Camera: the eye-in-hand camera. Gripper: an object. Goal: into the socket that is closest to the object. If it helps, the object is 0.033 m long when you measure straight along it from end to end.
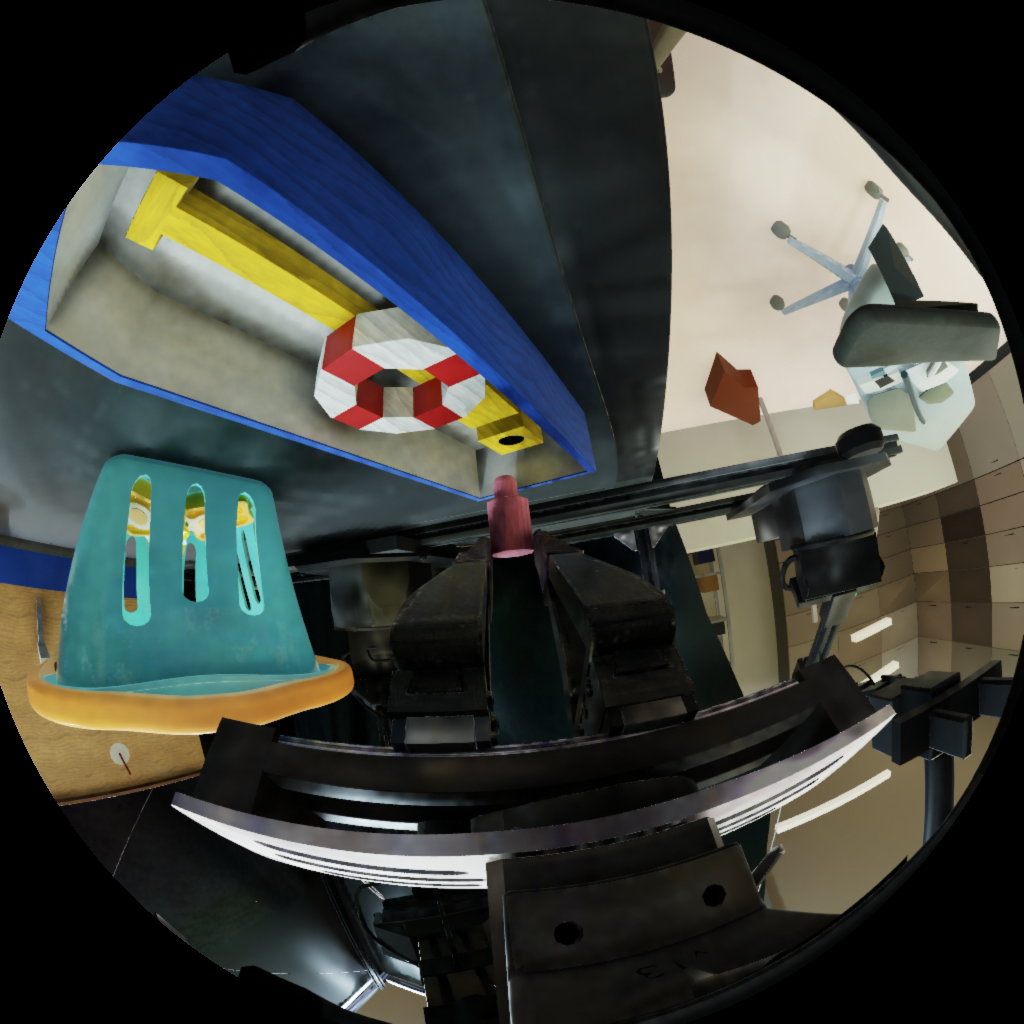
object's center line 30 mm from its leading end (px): (512, 546)
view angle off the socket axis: 67°
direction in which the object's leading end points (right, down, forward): [-0.11, -0.96, 0.27]
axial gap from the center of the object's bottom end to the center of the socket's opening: 16.1 mm
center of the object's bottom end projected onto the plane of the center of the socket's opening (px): (500, 444)
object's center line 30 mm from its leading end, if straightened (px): (512, 547)
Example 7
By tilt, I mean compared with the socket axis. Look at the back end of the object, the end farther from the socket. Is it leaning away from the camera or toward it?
Toward it
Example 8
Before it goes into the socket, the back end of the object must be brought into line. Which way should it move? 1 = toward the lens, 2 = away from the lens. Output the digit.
2
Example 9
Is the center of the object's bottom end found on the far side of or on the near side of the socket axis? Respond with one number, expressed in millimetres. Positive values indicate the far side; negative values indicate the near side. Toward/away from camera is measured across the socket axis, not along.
0.7
